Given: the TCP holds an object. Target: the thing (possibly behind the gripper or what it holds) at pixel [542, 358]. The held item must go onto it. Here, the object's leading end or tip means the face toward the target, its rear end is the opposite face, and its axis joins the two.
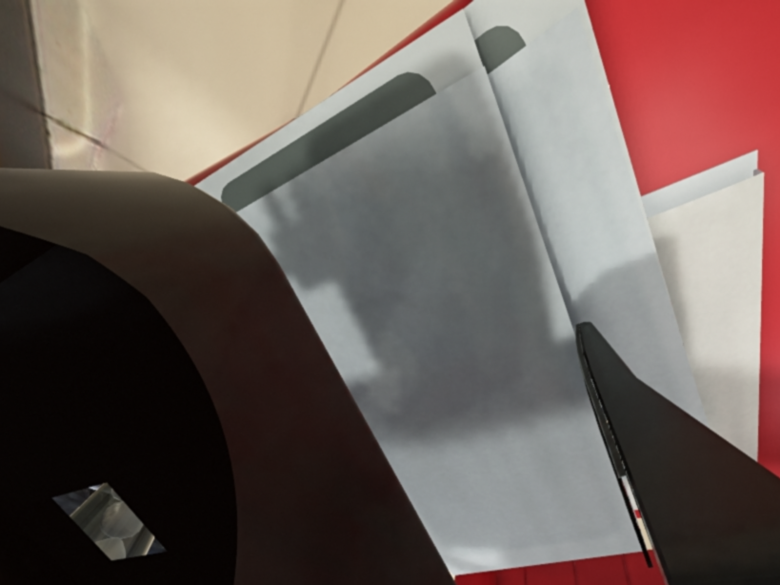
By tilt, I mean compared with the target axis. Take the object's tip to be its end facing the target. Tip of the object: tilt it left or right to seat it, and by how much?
Left by 2°
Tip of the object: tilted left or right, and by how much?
Right by 2°
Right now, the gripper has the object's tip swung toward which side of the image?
Right
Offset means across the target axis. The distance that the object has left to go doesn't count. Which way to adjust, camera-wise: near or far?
Near.
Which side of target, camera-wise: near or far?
Far.
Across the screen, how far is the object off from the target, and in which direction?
29.0 mm to the left
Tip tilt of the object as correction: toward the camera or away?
As correction, the tip should be tilted 9° toward the camera.
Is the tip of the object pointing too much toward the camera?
No
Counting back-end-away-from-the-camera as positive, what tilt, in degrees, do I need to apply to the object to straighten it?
9 degrees
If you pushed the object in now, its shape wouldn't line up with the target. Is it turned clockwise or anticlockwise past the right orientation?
It's turned clockwise past it.
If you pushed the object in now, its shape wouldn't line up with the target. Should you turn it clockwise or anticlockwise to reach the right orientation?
Turn it anticlockwise.
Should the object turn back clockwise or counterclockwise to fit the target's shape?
counterclockwise
